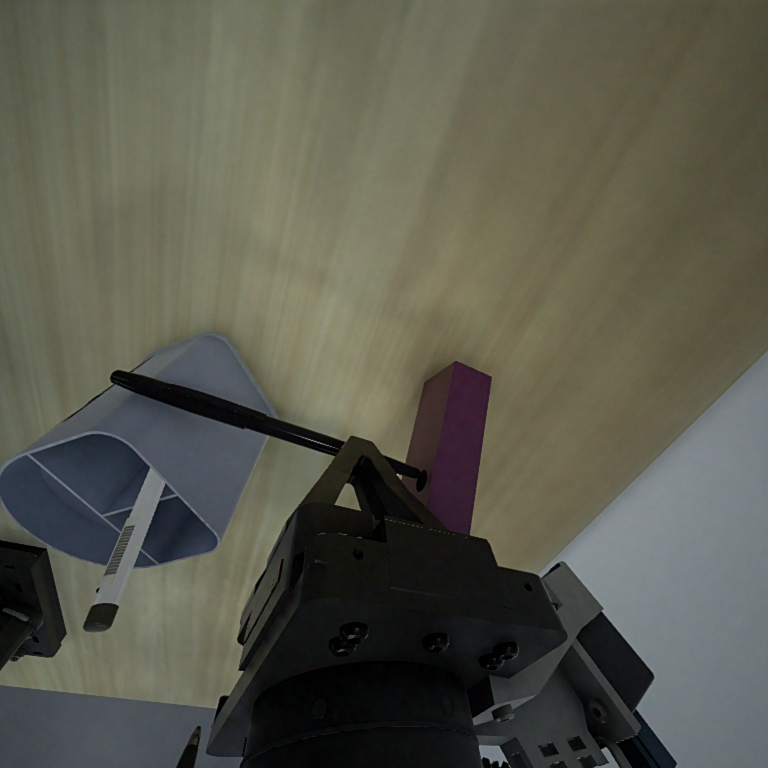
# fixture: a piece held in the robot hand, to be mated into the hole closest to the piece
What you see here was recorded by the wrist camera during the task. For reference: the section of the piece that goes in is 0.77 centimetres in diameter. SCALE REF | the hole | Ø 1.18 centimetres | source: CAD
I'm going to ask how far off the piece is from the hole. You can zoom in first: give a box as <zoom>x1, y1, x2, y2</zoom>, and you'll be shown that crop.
<zoom>360, 430, 460, 530</zoom>
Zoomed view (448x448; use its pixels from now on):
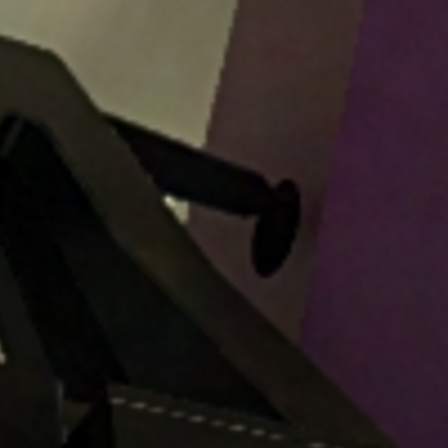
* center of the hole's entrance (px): [275, 227]
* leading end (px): [266, 199]
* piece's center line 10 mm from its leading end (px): [192, 175]
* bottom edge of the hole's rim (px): [260, 277]
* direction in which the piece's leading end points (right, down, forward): [0.91, 0.35, 0.23]
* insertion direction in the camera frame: [0.90, 0.37, 0.23]
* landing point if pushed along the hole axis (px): [277, 203]
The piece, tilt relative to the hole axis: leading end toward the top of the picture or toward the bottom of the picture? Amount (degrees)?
up, 1.3 deg
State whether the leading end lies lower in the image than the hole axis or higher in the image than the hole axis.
higher
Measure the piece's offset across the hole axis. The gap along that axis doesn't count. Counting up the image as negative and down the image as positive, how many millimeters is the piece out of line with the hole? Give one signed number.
-2.8 mm
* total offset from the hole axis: 3.2 mm
